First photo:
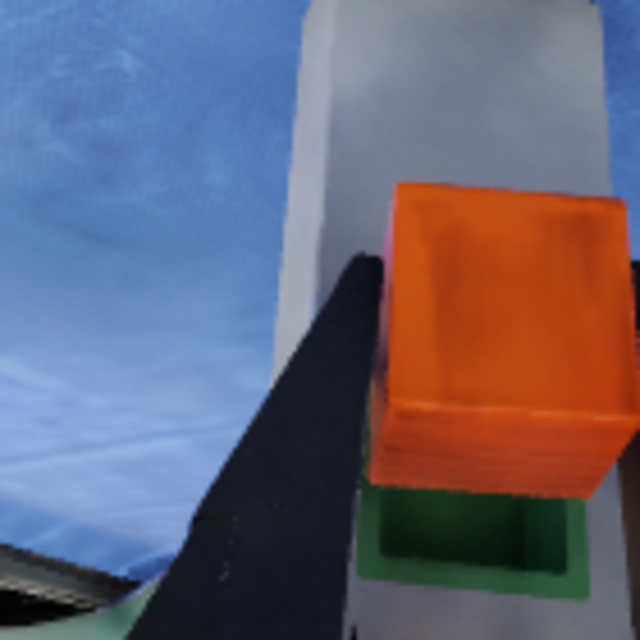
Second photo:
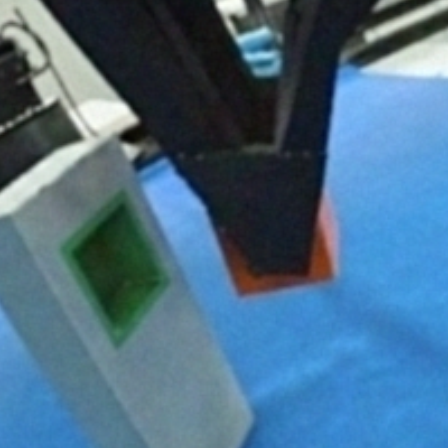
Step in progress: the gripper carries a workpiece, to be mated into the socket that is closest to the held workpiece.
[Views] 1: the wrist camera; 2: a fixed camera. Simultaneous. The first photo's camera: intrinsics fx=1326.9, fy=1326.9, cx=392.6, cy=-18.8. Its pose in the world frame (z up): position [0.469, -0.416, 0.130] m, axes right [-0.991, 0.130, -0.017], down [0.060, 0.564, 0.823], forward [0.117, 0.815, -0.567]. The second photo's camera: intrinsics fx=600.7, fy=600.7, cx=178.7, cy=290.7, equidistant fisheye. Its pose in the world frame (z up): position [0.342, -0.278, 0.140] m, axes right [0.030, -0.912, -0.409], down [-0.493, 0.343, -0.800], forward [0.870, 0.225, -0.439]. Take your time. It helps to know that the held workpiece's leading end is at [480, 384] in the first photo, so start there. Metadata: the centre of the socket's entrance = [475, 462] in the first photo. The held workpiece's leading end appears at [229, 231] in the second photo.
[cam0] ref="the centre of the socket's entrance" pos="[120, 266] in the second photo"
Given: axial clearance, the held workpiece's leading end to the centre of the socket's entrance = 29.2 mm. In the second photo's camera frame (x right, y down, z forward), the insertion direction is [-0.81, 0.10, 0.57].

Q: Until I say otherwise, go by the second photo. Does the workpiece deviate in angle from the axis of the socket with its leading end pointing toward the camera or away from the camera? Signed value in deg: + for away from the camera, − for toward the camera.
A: -13

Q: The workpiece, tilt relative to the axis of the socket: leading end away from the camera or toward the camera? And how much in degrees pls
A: Toward, 13°

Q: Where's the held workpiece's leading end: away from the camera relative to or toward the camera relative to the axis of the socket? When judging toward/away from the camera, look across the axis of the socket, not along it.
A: Away

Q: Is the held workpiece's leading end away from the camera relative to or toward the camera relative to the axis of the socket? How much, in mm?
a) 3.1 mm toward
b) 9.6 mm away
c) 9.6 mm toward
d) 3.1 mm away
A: b

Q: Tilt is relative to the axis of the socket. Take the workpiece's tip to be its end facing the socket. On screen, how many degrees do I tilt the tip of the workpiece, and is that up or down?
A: 3°, up
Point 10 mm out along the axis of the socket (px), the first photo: [502, 443]
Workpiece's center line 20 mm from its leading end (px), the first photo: [506, 313]
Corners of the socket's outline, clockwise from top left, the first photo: [386, 355], [561, 380], [568, 575], [378, 555]
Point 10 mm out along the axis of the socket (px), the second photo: [149, 261]
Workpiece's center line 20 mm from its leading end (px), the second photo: [306, 214]
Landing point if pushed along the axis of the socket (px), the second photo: [139, 247]
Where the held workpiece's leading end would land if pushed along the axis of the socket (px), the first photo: [402, 449]

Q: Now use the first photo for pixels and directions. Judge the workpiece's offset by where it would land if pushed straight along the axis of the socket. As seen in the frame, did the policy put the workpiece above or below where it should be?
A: Above
